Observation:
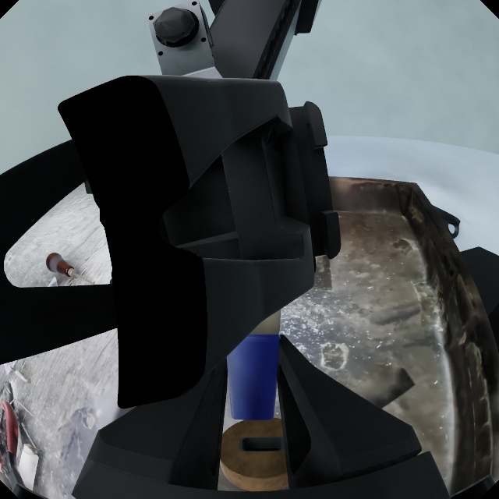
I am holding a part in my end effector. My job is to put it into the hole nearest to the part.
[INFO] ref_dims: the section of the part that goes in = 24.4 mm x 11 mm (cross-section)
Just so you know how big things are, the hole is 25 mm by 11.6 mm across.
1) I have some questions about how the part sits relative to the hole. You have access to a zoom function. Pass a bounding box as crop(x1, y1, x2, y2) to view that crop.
crop(150, 259, 390, 499)
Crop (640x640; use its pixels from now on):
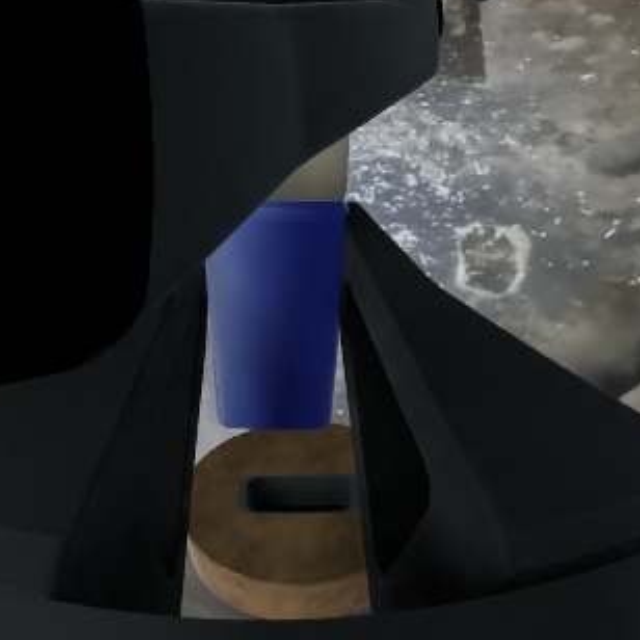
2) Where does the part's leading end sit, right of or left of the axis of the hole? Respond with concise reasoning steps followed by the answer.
Leading end at (274, 416), hole at (298, 493)
Gap along the axis ≈ 27.8 mm
Pushed straight in, it lands at (281, 492)
Its miss has a component of 16.6 px left
Scale that way ≈ 4.25 px/mm
Offset = 16.6 / 4.25 = 3.9 mm
=> Left
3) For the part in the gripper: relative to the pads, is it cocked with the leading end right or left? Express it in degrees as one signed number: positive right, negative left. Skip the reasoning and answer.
0
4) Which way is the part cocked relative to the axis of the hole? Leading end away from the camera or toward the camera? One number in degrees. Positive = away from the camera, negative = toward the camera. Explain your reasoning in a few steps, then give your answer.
Leading end at (274, 416)
50 mm back along its center line: (278, 240)
If it were straight, that would be at (255, 219)
The difference has a component of 18.6 px toward the camera
At about 2.41 px/mm, that's 18.6 / 2.41 = 7.7 mm
Its tail end leans asin(7.7 / 50) = 9° that way, so its leading end points away from the camera
=> 9
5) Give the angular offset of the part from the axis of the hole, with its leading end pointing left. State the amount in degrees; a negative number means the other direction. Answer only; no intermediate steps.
4
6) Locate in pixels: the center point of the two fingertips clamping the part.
(272, 228)
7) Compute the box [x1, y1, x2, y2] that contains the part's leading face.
[219, 398, 328, 434]
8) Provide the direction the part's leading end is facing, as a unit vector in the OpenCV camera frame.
[-0.01, 0.98, 0.20]
